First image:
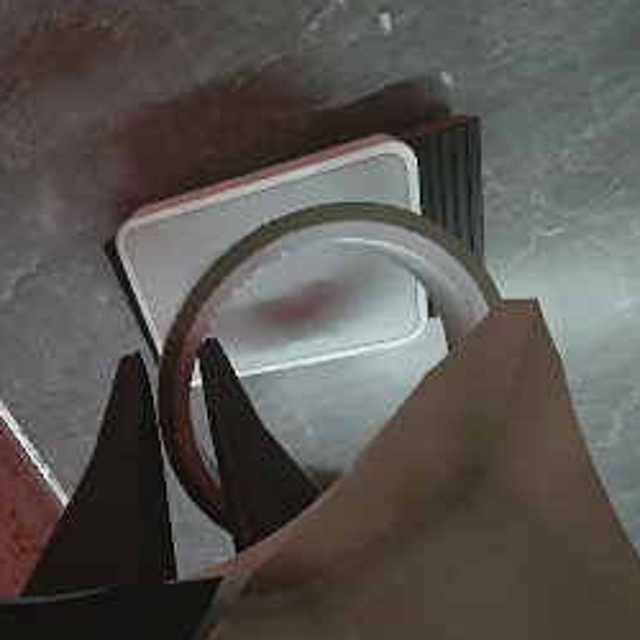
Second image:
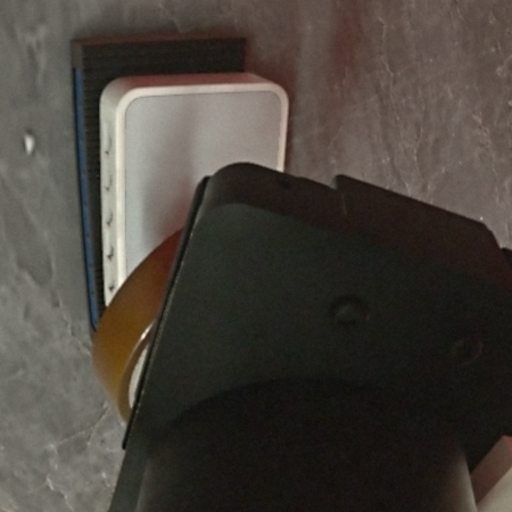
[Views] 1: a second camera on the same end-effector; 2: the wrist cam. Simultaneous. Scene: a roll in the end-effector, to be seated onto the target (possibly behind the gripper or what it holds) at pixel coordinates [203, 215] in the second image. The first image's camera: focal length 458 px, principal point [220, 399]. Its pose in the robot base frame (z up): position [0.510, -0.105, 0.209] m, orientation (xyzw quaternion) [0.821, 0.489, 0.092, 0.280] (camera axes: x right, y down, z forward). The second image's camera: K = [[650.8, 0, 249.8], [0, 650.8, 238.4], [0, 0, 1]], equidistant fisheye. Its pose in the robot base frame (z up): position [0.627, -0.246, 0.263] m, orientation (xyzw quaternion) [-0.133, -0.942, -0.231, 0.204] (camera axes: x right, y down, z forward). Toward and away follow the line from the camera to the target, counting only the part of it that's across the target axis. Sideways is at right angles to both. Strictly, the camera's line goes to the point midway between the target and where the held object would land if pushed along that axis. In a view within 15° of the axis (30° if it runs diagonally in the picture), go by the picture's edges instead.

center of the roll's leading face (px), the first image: [320, 383]
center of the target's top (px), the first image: [272, 285]
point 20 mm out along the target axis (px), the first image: [270, 306]
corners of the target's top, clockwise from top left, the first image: [105, 225], [417, 129], [430, 341], [172, 391]
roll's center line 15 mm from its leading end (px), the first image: [340, 398]
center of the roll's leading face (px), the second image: [216, 305]
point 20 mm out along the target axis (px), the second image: [224, 234]
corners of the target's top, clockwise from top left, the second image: [115, 88], [292, 81], [272, 314], [120, 343]
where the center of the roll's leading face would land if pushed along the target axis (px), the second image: [166, 248]
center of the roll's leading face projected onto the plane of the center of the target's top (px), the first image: [313, 315]
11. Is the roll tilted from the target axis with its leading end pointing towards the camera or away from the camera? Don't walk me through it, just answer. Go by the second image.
towards
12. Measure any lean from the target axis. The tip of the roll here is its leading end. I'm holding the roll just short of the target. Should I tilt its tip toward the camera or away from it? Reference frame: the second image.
Away from the camera.
